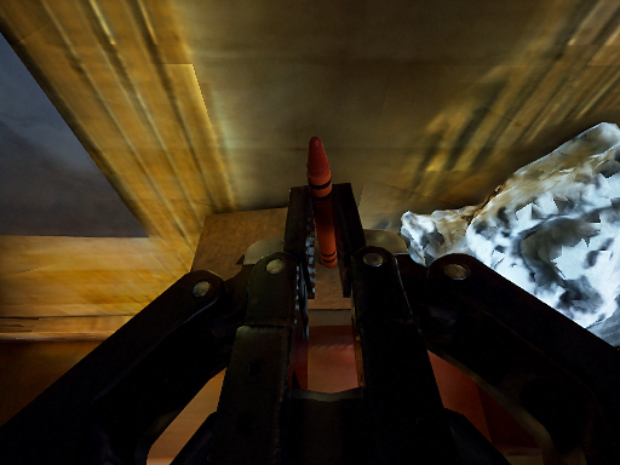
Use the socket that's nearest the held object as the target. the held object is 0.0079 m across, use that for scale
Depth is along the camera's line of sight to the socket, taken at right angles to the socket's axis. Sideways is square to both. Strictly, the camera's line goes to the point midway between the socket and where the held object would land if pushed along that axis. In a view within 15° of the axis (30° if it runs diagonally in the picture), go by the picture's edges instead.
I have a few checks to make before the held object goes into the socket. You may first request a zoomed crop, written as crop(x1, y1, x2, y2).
crop(250, 200, 380, 330)
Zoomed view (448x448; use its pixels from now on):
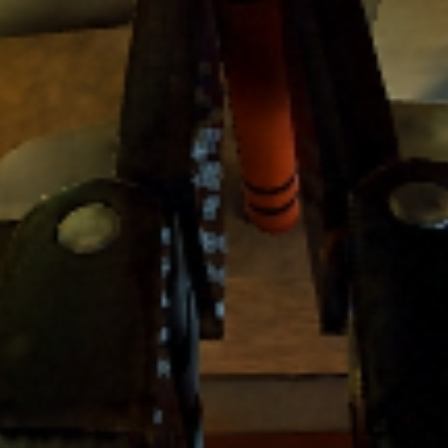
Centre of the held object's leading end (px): (273, 213)
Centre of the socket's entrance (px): (255, 195)
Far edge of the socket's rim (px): (242, 172)
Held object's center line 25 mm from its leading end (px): (264, 134)
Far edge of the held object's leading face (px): (262, 193)
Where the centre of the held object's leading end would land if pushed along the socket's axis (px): (276, 218)
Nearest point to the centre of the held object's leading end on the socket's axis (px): (252, 190)
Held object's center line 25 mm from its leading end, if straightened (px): (230, 136)

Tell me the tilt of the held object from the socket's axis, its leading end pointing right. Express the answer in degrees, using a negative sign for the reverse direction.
-9

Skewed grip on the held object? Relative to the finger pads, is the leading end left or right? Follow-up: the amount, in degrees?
0 degrees

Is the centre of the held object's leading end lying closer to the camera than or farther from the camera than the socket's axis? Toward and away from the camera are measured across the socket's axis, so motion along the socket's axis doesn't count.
Closer

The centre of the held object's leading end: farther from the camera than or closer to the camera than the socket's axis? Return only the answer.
Closer

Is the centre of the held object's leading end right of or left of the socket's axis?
Right

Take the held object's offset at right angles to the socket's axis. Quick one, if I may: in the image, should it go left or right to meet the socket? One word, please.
left

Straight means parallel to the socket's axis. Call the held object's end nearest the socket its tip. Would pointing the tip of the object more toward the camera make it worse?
No
